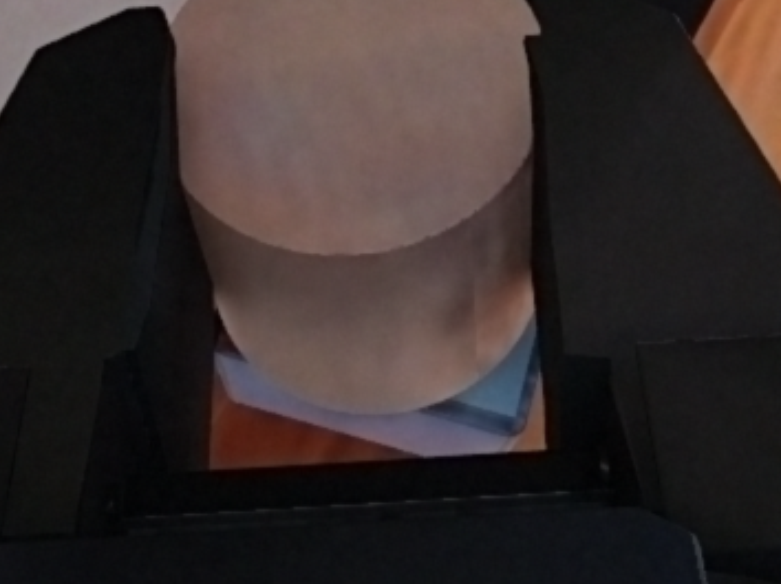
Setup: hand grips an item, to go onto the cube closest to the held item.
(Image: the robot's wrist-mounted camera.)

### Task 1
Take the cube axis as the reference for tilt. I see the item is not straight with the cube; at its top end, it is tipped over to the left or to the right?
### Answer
It is tipped to the left.
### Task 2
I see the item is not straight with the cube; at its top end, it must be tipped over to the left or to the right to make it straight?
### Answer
It must be tipped to the right.
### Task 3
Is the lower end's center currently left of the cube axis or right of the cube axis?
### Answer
Left
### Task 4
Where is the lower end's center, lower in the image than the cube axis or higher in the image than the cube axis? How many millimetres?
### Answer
Lower, 3.8 mm
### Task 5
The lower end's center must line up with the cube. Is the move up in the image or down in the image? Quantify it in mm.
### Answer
Up, 3.8 mm
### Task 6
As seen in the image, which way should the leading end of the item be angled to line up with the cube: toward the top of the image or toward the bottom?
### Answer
top
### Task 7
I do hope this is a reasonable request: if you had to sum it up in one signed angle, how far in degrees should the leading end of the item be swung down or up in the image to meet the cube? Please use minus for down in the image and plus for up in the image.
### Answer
+12°
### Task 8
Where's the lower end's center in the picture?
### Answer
(377, 258)
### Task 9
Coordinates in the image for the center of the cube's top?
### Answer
(406, 236)
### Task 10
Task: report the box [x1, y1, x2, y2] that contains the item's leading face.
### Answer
[214, 117, 543, 415]
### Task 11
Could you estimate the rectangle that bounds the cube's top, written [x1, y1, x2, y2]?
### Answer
[200, 50, 600, 439]
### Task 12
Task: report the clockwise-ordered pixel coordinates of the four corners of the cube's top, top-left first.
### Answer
(296, 50), (600, 132), (525, 439), (200, 346)
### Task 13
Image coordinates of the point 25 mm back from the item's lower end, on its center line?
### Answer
(354, 109)
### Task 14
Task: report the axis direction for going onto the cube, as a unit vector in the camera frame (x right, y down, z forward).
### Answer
[-0.03, 0.37, 0.93]
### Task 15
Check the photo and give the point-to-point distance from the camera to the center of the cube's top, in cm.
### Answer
15.1 cm
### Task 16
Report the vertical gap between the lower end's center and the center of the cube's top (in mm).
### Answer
6.5 mm
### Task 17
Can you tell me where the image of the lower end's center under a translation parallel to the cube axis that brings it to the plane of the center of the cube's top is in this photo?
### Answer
(376, 276)
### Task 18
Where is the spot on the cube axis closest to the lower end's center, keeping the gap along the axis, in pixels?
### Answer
(408, 216)
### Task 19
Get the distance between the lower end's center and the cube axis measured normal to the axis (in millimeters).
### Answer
4.7 mm
